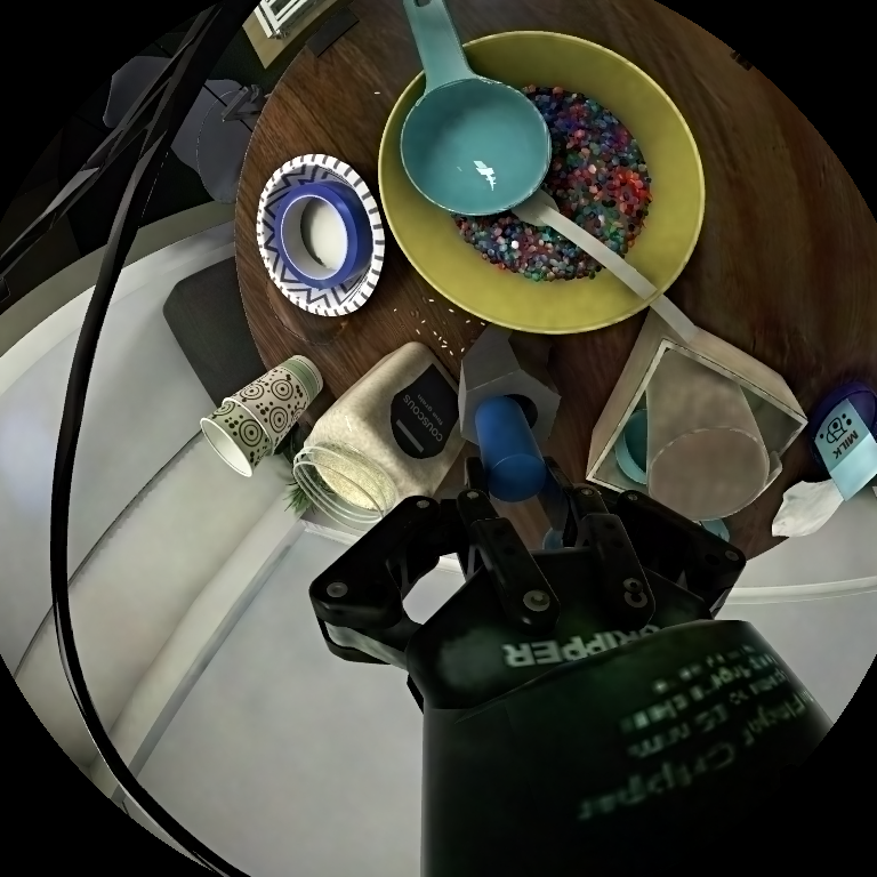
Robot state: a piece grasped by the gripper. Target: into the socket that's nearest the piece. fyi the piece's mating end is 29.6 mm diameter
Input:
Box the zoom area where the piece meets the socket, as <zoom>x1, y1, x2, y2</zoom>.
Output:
<zoom>430, 360, 590, 520</zoom>
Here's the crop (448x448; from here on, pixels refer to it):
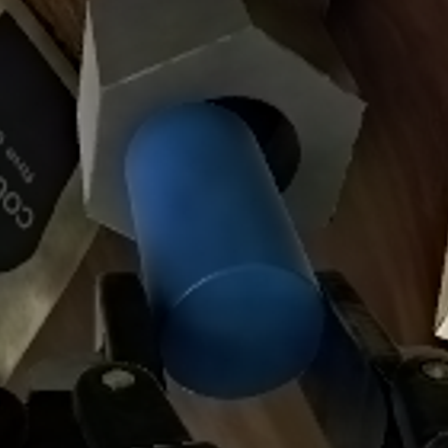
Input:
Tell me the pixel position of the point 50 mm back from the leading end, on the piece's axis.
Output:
(234, 303)
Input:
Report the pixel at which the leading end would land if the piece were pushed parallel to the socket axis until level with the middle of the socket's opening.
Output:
(190, 156)
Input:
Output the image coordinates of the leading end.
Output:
(191, 161)
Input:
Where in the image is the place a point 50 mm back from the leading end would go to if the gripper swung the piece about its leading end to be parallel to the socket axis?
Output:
(231, 328)
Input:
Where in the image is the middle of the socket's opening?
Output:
(225, 162)
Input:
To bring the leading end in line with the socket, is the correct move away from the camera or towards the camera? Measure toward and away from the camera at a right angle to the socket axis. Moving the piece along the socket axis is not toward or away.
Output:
away
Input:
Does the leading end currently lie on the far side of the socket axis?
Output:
no
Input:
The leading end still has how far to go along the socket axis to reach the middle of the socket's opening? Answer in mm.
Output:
1.9 mm
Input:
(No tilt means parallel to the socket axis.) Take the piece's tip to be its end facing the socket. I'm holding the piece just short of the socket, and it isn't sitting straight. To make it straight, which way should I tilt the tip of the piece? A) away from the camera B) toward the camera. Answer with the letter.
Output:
B
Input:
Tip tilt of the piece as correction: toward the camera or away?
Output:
As correction, the tip should be tilted 7° toward the camera.
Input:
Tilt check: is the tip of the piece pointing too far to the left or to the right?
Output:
left
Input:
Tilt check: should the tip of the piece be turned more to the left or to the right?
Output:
right
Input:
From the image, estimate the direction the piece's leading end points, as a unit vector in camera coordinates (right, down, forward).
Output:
[0.00, -0.54, 0.84]
